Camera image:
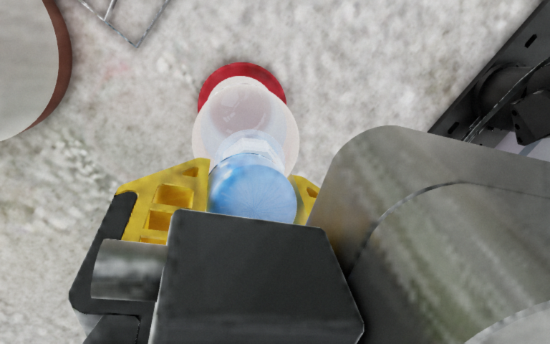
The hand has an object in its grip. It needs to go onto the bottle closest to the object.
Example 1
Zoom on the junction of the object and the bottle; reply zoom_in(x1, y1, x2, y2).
zoom_in(150, 100, 310, 260)
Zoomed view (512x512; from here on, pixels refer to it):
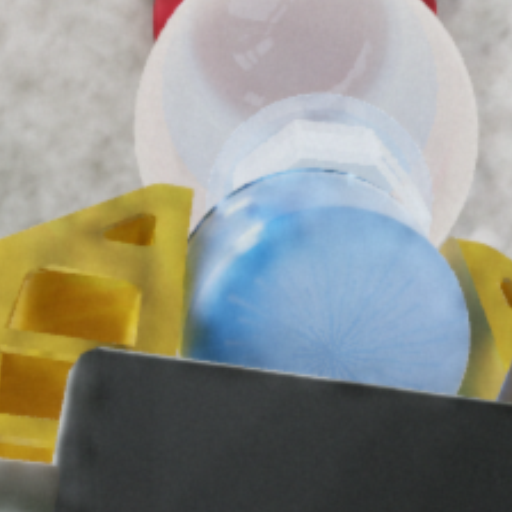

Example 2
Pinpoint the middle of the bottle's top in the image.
[327, 248]

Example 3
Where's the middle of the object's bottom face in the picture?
[305, 297]

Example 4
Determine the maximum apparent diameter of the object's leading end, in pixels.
269 px

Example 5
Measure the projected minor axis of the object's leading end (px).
251 px

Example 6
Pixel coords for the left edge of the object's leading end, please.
[171, 320]

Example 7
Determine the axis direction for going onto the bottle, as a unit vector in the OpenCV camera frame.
[-0.11, -0.30, 0.95]

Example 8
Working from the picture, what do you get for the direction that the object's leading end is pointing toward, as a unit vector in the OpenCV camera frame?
[-0.22, -0.25, 0.94]

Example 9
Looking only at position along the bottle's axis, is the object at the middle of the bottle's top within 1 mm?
no

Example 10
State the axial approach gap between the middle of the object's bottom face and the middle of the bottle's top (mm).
6.0 mm

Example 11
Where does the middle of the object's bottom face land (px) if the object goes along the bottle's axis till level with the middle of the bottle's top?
[304, 280]

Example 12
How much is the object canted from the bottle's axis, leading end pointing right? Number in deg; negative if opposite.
-7

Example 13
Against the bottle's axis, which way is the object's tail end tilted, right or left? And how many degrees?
right, 7°

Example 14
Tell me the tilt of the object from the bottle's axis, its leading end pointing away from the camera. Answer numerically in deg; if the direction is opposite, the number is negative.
2

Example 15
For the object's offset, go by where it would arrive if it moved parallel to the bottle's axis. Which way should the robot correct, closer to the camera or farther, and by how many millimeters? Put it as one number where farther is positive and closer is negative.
-3.8 mm

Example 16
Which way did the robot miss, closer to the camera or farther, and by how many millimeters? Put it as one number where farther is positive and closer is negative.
+3.8 mm
